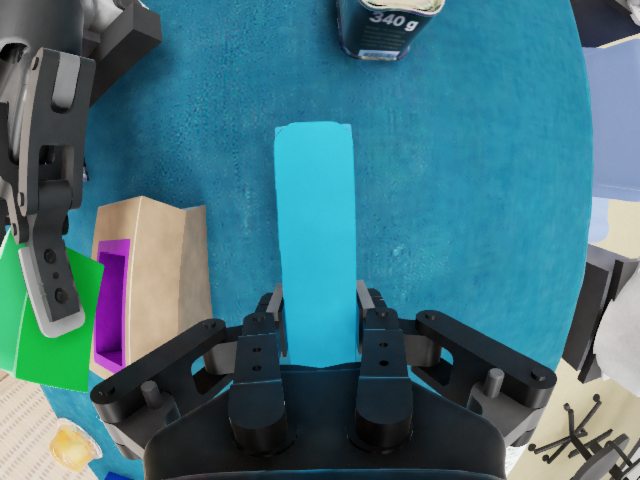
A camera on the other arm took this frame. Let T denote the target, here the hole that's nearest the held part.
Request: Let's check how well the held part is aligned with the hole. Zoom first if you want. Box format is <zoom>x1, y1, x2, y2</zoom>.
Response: <zoom>0, 150, 330, 480</zoom>
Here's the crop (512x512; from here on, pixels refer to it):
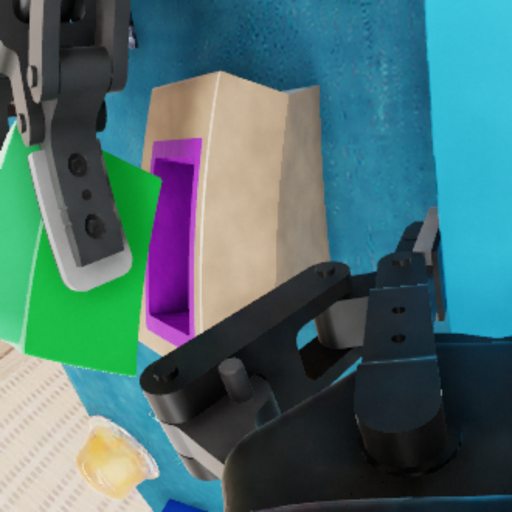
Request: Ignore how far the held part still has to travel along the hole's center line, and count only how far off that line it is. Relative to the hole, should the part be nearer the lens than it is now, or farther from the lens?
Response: Farther
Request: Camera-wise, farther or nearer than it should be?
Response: Nearer
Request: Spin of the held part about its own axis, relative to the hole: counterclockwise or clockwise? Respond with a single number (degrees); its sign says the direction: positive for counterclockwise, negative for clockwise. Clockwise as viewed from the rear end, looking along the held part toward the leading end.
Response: 12
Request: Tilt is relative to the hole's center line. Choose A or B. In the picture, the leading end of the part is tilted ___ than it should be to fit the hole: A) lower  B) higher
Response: A
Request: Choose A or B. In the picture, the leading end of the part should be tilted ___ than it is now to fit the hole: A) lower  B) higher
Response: B
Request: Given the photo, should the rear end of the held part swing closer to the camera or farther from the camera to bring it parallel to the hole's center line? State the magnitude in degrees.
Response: Closer, 1 deg
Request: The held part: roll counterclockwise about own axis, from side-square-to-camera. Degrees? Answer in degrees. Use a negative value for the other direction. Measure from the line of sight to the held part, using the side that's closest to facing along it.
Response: 8
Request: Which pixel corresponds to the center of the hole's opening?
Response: (167, 242)
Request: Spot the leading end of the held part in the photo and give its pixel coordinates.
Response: (127, 275)
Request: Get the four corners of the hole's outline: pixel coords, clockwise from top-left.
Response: (155, 157), (195, 157), (190, 336), (149, 314)
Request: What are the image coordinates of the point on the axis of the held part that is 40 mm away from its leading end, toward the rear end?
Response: (16, 236)
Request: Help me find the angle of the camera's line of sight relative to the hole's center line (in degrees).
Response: 62 deg
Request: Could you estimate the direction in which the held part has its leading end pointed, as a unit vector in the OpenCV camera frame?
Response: [0.40, 0.41, 0.82]
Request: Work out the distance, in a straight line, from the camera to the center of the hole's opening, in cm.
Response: 20.0 cm
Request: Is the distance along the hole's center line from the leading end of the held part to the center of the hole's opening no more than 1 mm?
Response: No
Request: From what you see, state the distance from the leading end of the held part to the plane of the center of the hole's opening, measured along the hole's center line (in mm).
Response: 29.0 mm
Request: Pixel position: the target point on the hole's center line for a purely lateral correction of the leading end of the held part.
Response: (103, 238)
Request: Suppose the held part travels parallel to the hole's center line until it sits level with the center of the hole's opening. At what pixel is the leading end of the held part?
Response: (197, 274)
